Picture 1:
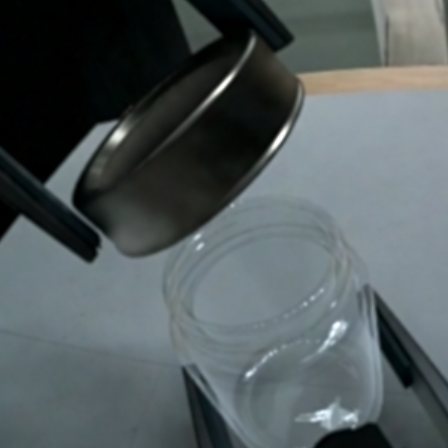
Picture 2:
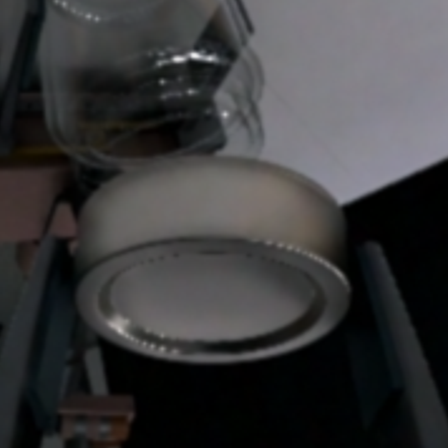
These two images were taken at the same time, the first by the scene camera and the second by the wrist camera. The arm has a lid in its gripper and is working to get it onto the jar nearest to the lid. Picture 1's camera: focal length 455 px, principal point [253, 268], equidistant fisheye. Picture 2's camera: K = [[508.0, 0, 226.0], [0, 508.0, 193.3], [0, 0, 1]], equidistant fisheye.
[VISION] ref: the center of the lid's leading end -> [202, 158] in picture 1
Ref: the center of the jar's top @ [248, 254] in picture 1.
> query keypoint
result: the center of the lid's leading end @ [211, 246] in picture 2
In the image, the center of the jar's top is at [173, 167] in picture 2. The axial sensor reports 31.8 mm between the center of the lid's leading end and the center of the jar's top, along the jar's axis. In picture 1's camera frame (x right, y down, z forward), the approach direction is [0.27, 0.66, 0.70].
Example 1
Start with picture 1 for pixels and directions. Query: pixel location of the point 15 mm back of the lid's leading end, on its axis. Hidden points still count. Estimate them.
[167, 123]

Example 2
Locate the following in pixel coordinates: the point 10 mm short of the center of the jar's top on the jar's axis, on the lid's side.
[239, 231]

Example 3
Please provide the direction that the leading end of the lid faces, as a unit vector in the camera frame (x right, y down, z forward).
[0.61, 0.56, 0.56]

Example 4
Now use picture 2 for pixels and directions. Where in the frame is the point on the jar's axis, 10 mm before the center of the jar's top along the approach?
[180, 195]

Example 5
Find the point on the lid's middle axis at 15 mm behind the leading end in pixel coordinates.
[211, 295]

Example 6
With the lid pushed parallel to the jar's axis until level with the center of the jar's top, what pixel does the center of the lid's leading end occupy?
[183, 147]

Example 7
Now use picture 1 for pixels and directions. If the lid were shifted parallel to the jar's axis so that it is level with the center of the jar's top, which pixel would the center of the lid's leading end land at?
[233, 233]

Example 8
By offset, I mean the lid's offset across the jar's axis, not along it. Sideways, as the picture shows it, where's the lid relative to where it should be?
Too far left

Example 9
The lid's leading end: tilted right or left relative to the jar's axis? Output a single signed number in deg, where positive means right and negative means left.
21

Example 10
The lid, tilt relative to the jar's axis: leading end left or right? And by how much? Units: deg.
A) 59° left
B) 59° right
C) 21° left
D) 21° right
D

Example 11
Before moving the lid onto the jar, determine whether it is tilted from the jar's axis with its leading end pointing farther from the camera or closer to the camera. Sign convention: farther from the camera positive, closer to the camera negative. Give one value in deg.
-8

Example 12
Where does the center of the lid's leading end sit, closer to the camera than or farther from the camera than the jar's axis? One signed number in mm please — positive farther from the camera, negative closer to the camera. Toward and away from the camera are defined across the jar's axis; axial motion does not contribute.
12.2

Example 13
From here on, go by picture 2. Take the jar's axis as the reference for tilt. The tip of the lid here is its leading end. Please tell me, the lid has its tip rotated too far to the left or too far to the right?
Too far to the right.

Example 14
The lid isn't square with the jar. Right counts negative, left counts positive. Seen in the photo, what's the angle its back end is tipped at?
13°
